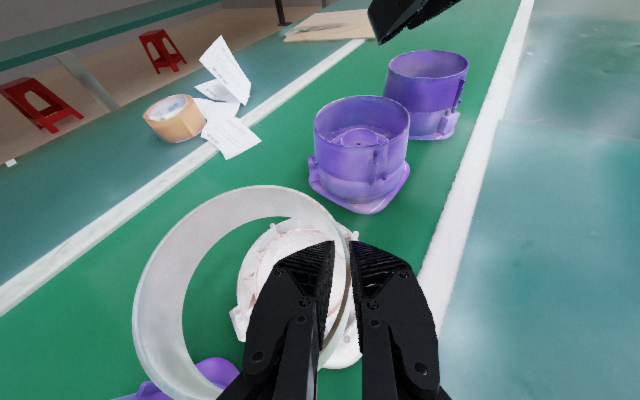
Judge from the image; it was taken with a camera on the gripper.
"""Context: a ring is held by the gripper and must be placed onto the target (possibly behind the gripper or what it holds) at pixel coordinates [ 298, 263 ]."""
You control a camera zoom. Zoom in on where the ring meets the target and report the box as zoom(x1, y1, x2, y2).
zoom(120, 90, 430, 400)
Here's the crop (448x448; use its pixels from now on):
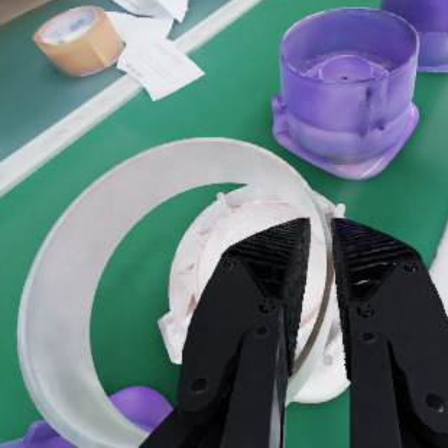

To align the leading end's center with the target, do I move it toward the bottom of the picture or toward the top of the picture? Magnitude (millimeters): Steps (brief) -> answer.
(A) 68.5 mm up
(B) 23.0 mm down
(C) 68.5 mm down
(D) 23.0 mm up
Leading end at [212, 283], target at [257, 251]
Gap along the axis ≈ 16.7 mm
Pushed straight on, it lands at [221, 292]
Its miss has a component of 39.8 px toward the bottom of the picture
Scale that way ≈ 1.73 px/mm
Offset = 39.8 / 1.73 = 23.0 mm
Answer: D

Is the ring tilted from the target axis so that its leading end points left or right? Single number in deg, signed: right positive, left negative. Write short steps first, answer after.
Leading end at [212, 283]
30 mm back along its center line: [195, 266]
If it were straight, that would be at [191, 263]
The difference has a component of 5.2 px right
At about 2.17 px/mm, that's 5.2 / 2.17 = 2.4 mm
Its tail end leans asin(2.4 / 30) = 5° that way, so its leading end points left
Answer: -5

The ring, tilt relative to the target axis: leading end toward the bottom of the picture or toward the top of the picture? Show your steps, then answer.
Leading end at [212, 283]
30 mm back along its center line: [195, 266]
If it were straight, that would be at [191, 263]
The difference has a component of 3.4 px toward the bottom of the picture
At about 2.29 px/mm, that's 3.4 / 2.29 = 1.5 mm
Its tail end leans asin(1.5 / 30) = 3° that way, so its leading end points toward the top of the picture
Answer: up

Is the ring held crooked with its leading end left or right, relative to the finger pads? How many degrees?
5° left
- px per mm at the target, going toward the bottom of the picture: 1.6
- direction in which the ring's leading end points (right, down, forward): [0.04, 0.58, 0.81]
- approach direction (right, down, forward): [0.12, 0.62, 0.78]
